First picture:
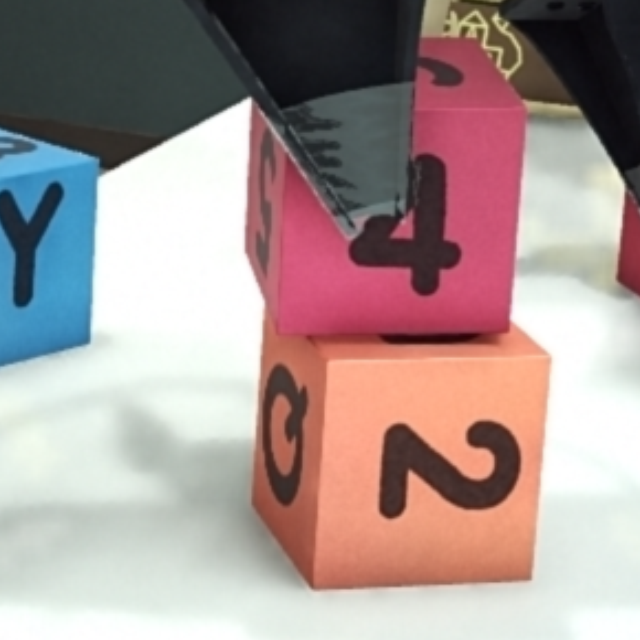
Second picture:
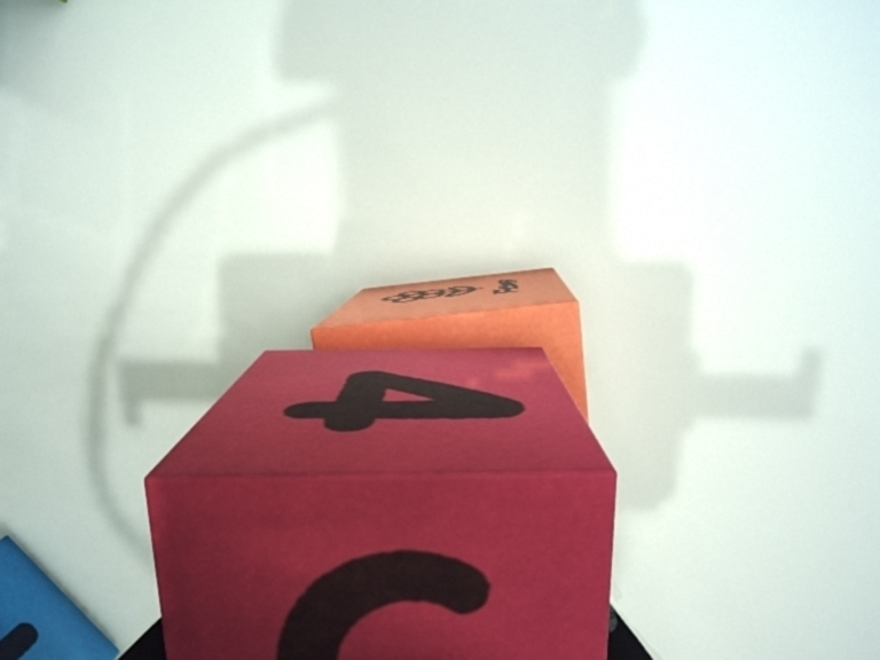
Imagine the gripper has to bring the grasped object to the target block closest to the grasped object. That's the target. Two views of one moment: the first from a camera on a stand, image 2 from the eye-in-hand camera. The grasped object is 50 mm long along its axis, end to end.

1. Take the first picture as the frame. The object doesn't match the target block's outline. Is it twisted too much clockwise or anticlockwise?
clockwise

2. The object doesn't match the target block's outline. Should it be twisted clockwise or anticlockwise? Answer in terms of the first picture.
anticlockwise

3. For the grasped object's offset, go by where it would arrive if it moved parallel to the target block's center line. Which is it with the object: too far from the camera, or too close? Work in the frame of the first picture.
Too far from the camera, 8 mm.

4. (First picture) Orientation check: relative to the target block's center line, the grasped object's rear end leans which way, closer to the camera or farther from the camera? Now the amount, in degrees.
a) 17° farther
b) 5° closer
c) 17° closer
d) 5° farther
b

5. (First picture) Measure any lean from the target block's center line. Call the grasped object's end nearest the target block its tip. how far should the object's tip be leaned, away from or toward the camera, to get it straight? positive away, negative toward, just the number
-5°

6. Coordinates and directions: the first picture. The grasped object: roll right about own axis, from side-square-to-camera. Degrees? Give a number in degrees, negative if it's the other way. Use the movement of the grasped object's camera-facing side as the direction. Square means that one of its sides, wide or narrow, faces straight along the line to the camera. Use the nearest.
+12

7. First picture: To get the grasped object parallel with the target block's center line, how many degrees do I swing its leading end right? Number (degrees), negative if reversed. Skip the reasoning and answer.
-1
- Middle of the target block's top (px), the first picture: (404, 321)
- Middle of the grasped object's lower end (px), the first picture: (372, 290)
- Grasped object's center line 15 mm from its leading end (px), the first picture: (376, 226)
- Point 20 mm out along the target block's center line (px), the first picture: (411, 232)
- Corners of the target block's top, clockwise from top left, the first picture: (262, 289), (475, 285), (554, 355), (327, 361)
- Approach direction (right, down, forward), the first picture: [-0.05, 0.96, 0.26]
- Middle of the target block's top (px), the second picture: (457, 440)
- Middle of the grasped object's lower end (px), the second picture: (406, 475)
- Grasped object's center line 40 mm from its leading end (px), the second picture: (393, 615)
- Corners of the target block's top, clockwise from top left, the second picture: (307, 328), (580, 298), (600, 549), (347, 566)
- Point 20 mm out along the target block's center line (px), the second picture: (450, 487)
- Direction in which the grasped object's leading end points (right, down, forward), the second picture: [-0.01, -0.24, 0.97]
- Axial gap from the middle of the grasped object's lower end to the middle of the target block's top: 4 mm
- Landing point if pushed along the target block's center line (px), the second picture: (409, 466)
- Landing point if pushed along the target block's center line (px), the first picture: (371, 308)

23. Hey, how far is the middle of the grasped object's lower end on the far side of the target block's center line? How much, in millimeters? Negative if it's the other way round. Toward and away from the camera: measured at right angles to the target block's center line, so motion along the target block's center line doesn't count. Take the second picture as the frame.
+7

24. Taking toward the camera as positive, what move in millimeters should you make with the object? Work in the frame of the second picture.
7 mm
